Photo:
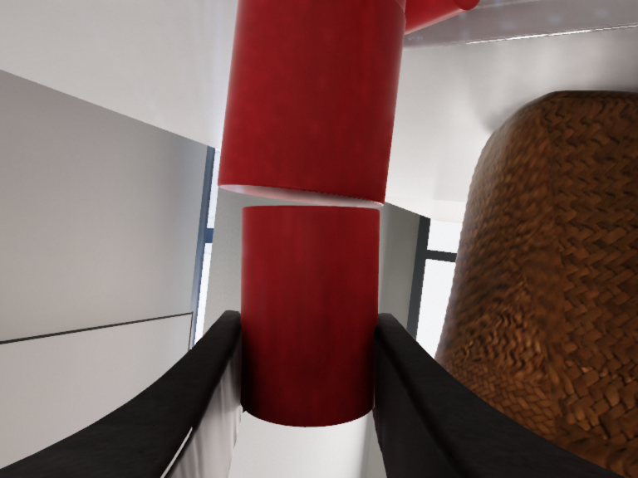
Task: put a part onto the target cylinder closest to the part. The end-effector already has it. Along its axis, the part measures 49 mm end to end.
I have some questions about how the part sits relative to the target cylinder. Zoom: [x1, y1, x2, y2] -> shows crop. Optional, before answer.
[70, 70, 460, 460]
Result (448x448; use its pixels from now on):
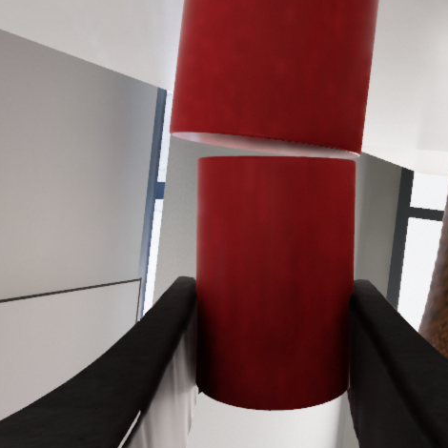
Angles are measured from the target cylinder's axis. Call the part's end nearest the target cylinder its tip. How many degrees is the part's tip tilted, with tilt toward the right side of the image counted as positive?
-5.8°
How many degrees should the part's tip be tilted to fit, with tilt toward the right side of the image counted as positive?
5.8°
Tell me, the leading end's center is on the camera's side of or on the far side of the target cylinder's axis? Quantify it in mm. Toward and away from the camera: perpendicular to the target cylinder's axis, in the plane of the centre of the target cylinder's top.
Can't tell exactly from this view: somewhere between 11.0 mm to the camera's side and 3.0 mm to the far side. I'd look again from closer, or from another side.
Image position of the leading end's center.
[276, 159]
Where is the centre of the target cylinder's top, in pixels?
[265, 146]
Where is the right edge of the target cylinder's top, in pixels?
[359, 157]
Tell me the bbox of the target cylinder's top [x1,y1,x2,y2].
[168, 131, 360, 158]
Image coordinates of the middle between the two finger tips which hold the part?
[273, 314]
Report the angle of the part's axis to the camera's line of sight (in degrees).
87.7
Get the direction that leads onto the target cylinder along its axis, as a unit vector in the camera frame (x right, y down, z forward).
[0.12, -0.99, -0.02]
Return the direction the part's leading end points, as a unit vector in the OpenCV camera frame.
[0.02, -1.00, -0.03]
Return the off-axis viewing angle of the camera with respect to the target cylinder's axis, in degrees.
85.9
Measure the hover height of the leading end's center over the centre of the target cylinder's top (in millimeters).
3.1
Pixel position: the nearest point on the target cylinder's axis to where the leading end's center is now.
[264, 159]
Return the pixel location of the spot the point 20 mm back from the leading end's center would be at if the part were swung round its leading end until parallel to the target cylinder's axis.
[266, 248]
